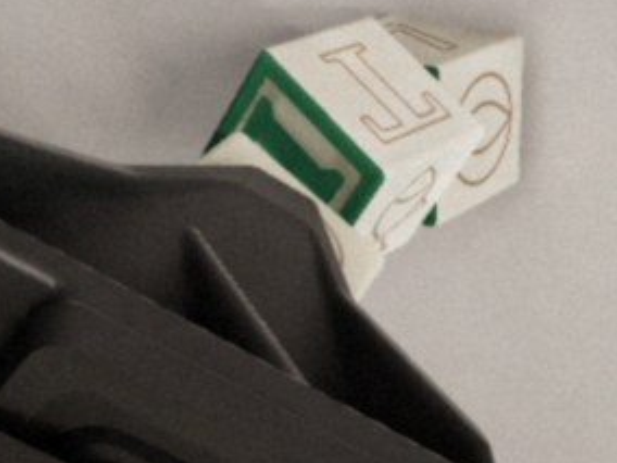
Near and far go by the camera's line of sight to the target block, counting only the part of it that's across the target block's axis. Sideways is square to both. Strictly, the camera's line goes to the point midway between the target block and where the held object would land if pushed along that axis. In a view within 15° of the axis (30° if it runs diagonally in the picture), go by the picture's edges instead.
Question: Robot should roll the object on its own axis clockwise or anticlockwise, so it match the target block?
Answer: anticlockwise

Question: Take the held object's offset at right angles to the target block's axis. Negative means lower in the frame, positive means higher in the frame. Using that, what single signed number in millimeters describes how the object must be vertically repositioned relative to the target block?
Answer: +10 mm

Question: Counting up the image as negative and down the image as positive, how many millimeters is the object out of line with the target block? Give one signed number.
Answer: +10 mm

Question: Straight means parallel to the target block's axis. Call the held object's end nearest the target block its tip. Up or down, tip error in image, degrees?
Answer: Up 9°

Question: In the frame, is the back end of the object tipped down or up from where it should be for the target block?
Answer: down

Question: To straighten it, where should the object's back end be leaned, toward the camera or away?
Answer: It should be leaned away from the camera.
